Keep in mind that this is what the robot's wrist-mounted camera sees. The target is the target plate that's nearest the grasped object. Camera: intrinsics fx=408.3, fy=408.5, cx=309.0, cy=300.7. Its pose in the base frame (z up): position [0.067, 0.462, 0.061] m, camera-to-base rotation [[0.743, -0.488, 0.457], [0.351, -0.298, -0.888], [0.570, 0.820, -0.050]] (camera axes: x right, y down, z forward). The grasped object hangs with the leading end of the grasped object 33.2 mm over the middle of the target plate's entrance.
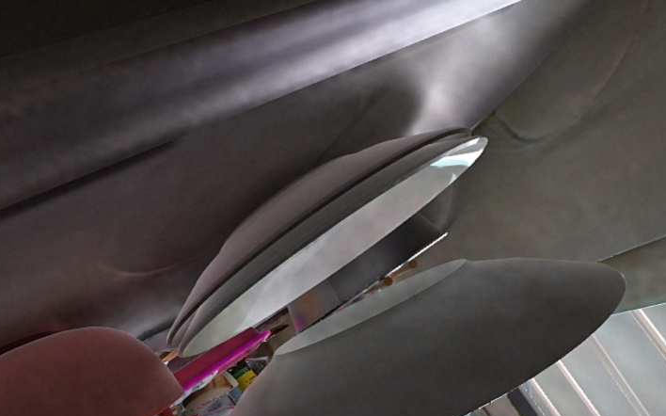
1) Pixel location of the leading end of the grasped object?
(365, 306)
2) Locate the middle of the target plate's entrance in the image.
(328, 260)
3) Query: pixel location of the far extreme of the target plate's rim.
(336, 270)
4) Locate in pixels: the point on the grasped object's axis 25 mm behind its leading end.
(387, 349)
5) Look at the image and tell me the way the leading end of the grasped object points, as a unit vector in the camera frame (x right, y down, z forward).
[-0.45, -0.89, -0.02]
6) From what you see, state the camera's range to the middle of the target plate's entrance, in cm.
24.4 cm
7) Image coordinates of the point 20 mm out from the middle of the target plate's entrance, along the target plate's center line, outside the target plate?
(348, 288)
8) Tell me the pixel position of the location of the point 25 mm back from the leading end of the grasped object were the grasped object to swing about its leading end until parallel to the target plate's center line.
(394, 346)
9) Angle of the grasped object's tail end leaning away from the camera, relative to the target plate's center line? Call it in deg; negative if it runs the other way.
3
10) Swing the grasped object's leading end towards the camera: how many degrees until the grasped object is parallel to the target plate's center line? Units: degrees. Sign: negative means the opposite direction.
-3
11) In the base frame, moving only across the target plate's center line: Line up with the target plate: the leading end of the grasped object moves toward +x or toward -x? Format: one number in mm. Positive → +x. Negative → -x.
16
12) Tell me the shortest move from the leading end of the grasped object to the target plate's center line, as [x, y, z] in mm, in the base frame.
[16.3, -29.3, 0.0]
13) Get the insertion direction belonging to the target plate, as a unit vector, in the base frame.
[0.00, 0.00, -1.00]
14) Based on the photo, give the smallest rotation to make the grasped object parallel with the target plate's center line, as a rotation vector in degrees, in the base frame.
[-7, 5, 0]
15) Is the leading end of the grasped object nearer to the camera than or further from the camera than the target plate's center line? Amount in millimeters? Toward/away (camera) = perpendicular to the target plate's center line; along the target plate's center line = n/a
Hard to tell from this view: somewhere between 39 mm nearer and 15 mm nearer. A closer look or another angle would help.
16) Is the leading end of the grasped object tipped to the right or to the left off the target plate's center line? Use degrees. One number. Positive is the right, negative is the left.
8
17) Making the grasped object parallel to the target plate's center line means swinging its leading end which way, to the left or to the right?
left
